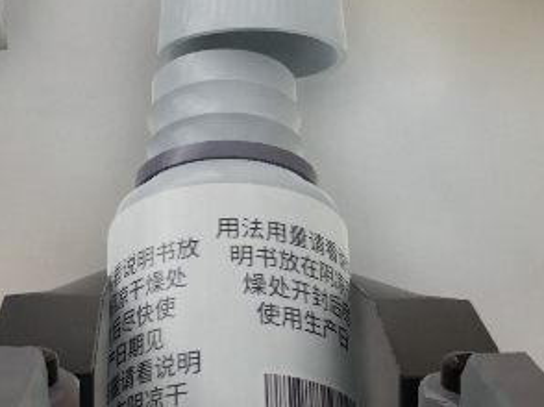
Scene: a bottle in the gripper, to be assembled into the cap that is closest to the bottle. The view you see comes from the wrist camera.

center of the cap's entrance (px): (252, 57)
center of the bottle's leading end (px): (223, 87)
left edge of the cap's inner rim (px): (166, 57)
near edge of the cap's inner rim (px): (252, 30)
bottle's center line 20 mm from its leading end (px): (226, 210)
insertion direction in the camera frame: [0.02, -0.91, 0.41]
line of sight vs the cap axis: 72°
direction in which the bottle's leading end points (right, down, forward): [0.02, -0.79, 0.62]
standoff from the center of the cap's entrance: 4.6 mm
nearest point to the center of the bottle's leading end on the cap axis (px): (252, 87)
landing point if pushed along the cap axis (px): (223, 57)
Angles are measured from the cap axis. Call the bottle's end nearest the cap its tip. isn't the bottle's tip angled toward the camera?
no
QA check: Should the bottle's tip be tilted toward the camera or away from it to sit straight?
The tip should be tilted 14° toward the camera.
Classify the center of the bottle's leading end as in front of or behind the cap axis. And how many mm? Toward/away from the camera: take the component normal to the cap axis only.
0.0 mm
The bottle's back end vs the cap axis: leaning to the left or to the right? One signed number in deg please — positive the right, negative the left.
1
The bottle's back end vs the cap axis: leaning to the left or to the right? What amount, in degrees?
1° right
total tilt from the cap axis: 14°
